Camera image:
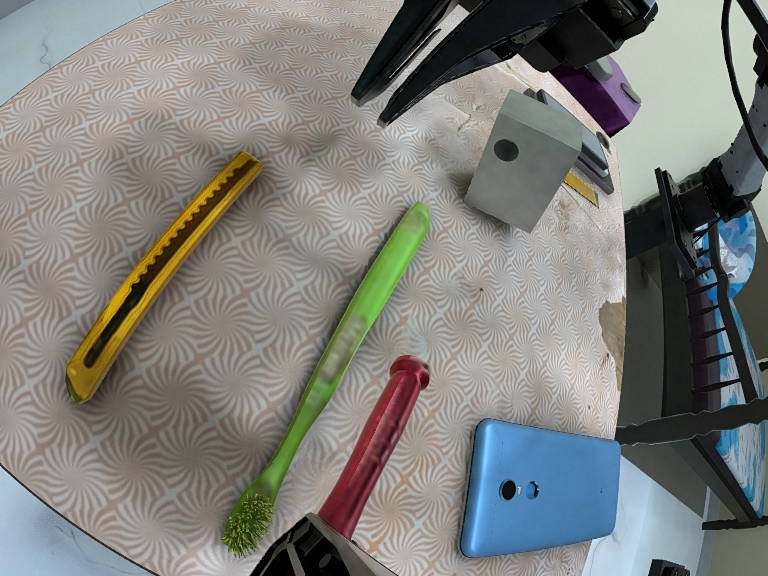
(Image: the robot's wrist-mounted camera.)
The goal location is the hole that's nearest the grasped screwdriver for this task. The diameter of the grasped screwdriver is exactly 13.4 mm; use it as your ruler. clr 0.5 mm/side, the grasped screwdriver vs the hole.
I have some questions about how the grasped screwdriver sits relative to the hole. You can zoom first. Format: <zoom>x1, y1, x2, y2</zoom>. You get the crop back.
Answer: <zoom>180, 90, 620, 530</zoom>
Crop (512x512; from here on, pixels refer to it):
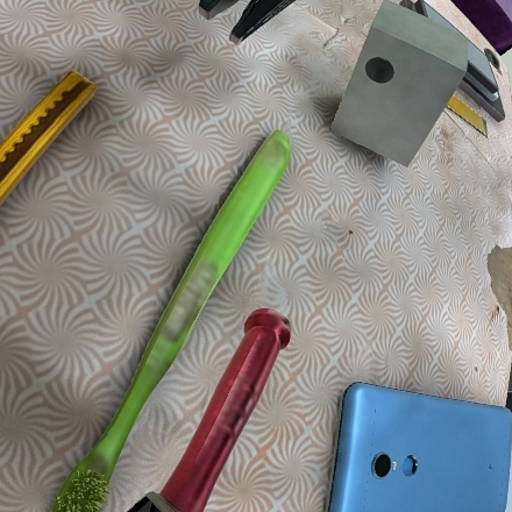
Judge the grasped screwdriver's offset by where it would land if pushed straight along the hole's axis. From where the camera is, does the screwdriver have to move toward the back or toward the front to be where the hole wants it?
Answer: front
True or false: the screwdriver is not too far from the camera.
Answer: False
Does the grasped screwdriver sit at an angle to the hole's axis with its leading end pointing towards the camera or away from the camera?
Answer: away
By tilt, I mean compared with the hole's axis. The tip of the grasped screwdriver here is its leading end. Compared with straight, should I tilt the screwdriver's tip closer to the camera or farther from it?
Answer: Closer to the camera.
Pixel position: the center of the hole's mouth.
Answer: [379, 70]
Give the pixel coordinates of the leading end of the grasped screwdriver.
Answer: [270, 325]
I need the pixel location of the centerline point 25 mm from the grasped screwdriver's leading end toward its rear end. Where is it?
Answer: [241, 386]
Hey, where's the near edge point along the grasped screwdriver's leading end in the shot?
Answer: [278, 308]
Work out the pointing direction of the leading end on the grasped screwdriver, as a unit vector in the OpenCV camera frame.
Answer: [0.34, -0.42, 0.84]
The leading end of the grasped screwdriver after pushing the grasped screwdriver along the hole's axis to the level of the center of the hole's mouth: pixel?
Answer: [377, 74]
